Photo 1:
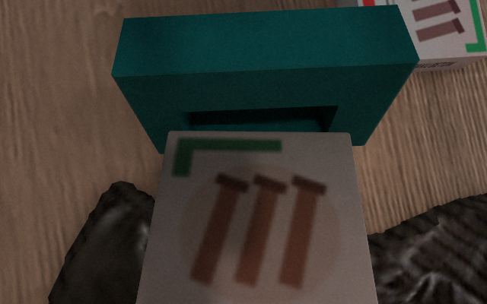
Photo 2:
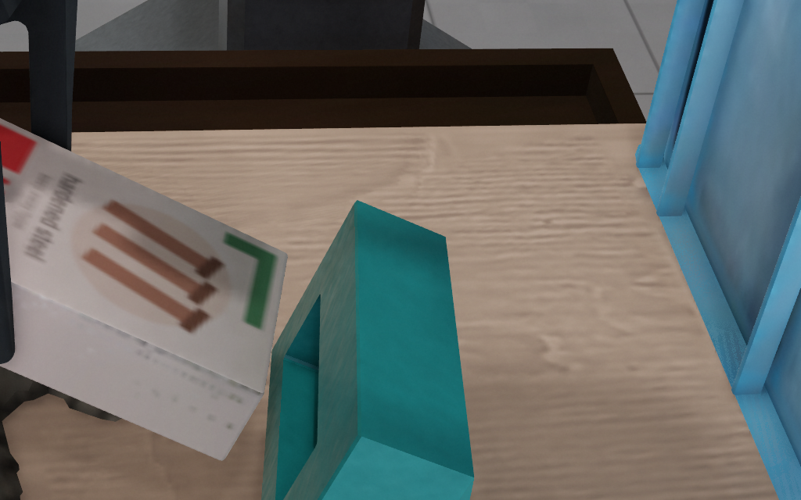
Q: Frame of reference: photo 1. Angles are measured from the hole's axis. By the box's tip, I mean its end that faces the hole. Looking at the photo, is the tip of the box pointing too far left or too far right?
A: It's pointing too far right.
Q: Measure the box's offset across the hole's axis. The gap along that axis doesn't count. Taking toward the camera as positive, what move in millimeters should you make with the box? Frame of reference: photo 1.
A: -9 mm
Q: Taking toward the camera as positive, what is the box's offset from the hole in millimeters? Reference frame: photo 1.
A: 9 mm
